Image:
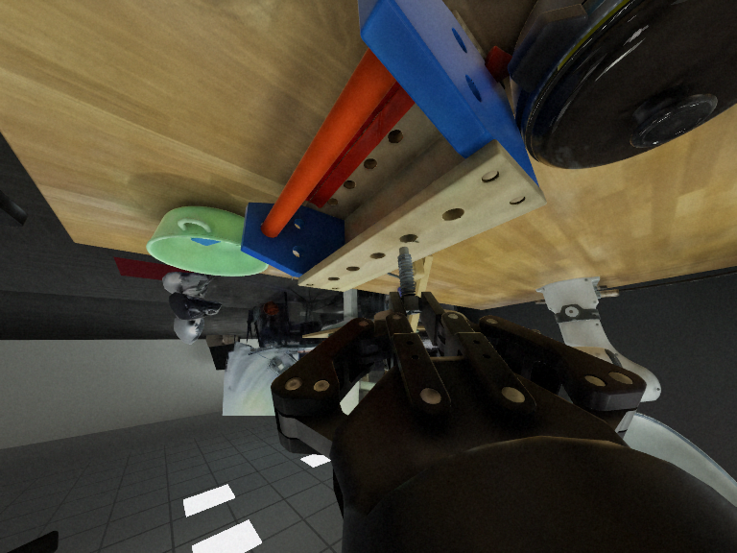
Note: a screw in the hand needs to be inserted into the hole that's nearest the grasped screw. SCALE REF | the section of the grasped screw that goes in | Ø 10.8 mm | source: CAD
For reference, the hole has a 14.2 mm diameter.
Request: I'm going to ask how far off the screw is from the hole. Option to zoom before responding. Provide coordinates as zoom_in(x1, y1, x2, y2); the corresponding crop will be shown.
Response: zoom_in(360, 210, 460, 310)
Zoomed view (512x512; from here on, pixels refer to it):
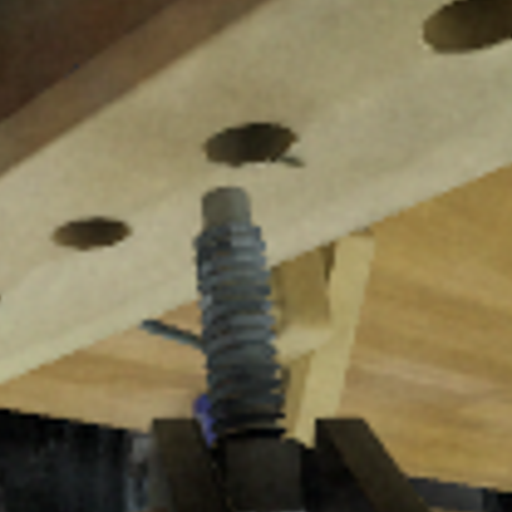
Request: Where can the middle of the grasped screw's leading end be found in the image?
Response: [224, 195]
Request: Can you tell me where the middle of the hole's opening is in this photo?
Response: [249, 146]
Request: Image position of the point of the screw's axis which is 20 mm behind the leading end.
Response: [236, 316]
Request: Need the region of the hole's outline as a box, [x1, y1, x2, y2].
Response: [203, 123, 295, 167]
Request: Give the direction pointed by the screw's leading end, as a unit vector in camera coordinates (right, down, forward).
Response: [-0.04, -0.94, 0.33]
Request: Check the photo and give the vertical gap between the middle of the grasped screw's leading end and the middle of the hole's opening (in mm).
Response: 8.9
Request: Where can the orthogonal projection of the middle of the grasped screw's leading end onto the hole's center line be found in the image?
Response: [255, 197]
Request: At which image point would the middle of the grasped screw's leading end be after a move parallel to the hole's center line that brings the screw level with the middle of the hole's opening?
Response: [218, 143]
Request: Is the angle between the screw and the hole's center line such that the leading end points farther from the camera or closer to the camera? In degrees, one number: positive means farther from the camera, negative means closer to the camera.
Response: 1
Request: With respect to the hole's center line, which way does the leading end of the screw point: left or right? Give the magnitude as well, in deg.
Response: 1 deg right
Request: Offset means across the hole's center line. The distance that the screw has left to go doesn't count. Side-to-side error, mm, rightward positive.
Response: -4.7 mm
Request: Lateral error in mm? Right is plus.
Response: -4.7 mm
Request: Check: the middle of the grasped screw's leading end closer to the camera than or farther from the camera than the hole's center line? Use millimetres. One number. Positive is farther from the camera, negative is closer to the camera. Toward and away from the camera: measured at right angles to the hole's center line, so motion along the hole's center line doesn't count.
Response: -2.3
